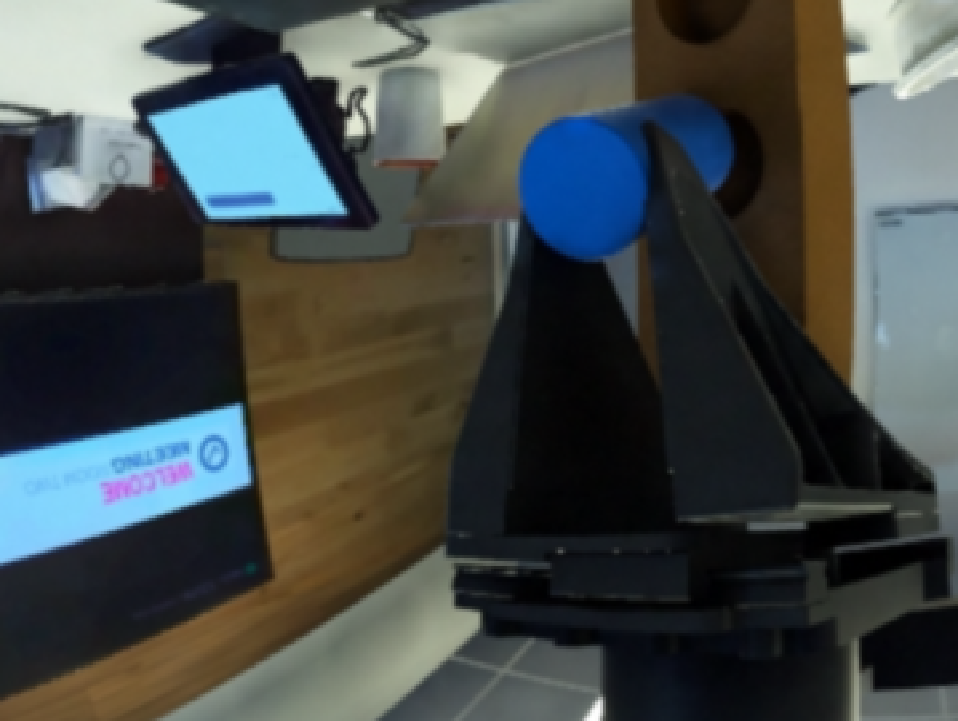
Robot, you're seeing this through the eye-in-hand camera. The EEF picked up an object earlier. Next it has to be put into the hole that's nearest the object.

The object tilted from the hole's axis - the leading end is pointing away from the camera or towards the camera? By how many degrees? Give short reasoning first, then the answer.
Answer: Leading end at x=682, y=147
50 mm back along its center line: x=601, y=181
If it were straight, that would be at x=553, y=131
The difference has a component of 44.5 px towards the camera
At about 3.36 px/mm, that's 44.5 / 3.36 = 13.2 mm
Its tail end leans asin(13.2 / 50) = 15° that way, so its leading end points away from the camera
So: Away, 15°
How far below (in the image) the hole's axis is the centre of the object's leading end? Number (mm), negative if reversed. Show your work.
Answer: Leading end at x=682, y=147, hole at x=710, y=163
Gap along the axis ≈ 9.0 mm
Pushed straight in, it lands at x=700, y=150
Its miss has a component of 12.3 px up in the image
Scale that way ≈ 3.53 px/mm
Offset = 12.3 / 3.53 = 3.5 mm
So: -3.5
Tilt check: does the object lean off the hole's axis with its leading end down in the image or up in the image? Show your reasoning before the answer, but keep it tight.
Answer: Leading end at x=682, y=147
50 mm back along its center line: x=601, y=181
If it were straight, that would be at x=553, y=131
The difference has a component of 43.5 px down in the image
At about 4.63 px/mm, that's 43.5 / 4.63 = 9.4 mm
Its tail end leans asin(9.4 / 50) = 11° that way, so its leading end points up in the image
So: Up
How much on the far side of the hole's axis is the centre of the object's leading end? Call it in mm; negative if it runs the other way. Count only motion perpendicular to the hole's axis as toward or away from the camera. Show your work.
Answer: Leading end at x=682, y=147, hole at x=710, y=163
Gap along the axis ≈ 9.0 mm
Pushed straight in, it lands at x=700, y=150
Its miss has a component of 11.4 px away from the camera
Scale that way ≈ 2.94 px/mm
Offset = 11.4 / 2.94 = 3.9 mm
So: +3.9
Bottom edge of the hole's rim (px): x=703, y=223
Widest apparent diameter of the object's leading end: 107 px
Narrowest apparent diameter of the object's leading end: 98 px
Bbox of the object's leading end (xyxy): [634, 94, 733, 199]
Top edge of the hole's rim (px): x=716, y=103
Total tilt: 19°
